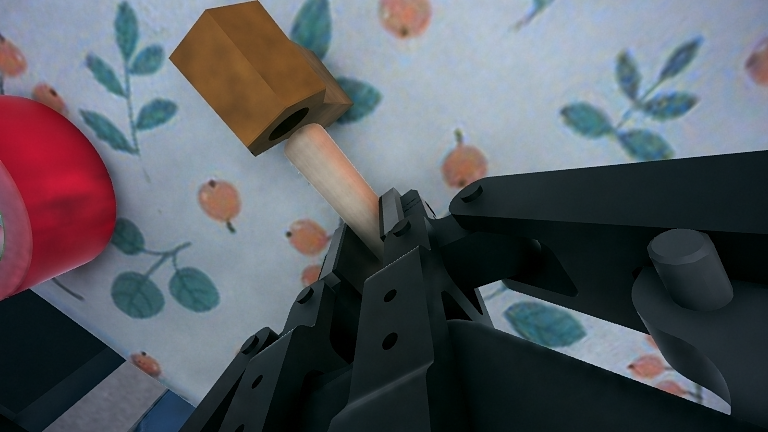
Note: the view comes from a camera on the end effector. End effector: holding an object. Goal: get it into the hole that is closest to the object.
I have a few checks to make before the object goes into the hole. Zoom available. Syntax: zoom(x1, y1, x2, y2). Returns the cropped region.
zoom(250, 50, 440, 240)
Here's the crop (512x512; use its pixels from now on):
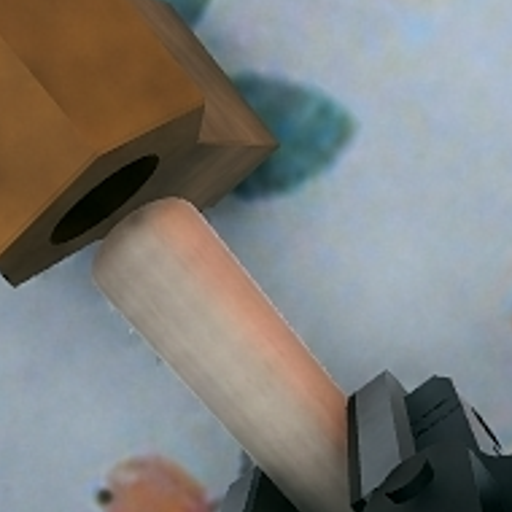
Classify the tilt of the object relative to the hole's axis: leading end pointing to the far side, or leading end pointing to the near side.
near side
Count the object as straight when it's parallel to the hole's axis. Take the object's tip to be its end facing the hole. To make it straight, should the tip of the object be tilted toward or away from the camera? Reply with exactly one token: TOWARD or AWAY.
AWAY
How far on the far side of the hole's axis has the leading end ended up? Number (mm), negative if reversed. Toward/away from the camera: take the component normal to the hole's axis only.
1.7
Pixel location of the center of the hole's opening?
[105, 200]
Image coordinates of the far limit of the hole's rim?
[114, 211]
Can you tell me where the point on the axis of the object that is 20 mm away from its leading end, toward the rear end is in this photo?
[228, 344]
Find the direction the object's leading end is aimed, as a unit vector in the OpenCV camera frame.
[-0.61, -0.73, -0.30]
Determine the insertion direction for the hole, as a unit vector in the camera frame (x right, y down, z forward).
[-0.63, -0.76, -0.17]
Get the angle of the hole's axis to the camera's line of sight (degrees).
78
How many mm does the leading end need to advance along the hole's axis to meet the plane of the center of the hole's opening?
2.8 mm
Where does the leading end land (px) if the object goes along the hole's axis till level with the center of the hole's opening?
[107, 202]
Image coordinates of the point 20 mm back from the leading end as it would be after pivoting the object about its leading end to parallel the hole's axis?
[227, 346]
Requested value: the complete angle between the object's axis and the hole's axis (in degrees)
7
